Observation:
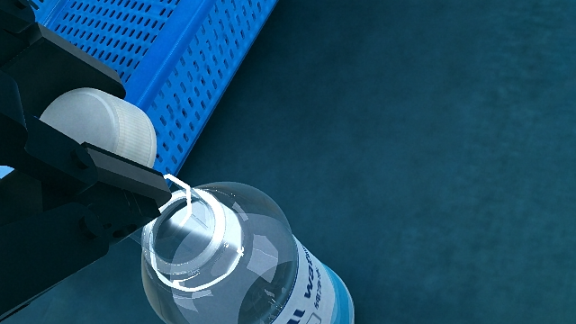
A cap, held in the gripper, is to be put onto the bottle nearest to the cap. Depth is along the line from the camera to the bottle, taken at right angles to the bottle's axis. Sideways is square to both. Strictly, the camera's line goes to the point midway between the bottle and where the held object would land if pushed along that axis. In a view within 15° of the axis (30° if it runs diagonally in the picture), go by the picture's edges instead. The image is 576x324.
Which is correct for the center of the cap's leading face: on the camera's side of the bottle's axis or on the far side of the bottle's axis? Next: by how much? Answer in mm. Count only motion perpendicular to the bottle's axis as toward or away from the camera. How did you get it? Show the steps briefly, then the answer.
Leading end at (111, 154), bottle at (157, 209)
Gap along the axis ≈ 28.4 mm
Pushed straight on, it lands at (159, 194)
Its miss has a component of 8.3 px away from the camera
Scale that way ≈ 2.44 px/mm
Offset = 8.3 / 2.44 = 3.4 mm
Final answer: 3.4 mm to the far side

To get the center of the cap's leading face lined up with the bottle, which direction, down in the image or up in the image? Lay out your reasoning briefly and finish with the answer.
Leading end at (111, 154), bottle at (157, 209)
Gap along the axis ≈ 28.4 mm
Pushed straight on, it lands at (159, 194)
Its miss has a component of 13.1 px up in the image
Scale that way ≈ 3.16 px/mm
Offset = 13.1 / 3.16 = 4.1 mm
Final answer: down

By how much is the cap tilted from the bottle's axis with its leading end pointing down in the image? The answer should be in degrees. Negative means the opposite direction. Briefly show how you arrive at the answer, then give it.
Leading end at (111, 154)
10 mm back along its center line: (88, 145)
If it were straight, that would be at (91, 137)
The difference has a component of 7.5 px down in the image
At about 3.72 px/mm, that's 7.5 / 3.72 = 2.0 mm
Its rear end leans asin(2.0 / 10) = 12° that way, so its leading end points up in the image
Final answer: -12

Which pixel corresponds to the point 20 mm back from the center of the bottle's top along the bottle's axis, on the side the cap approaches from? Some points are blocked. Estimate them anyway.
(124, 183)

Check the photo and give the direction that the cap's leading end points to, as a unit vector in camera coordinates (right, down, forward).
[0.36, 0.23, 0.90]
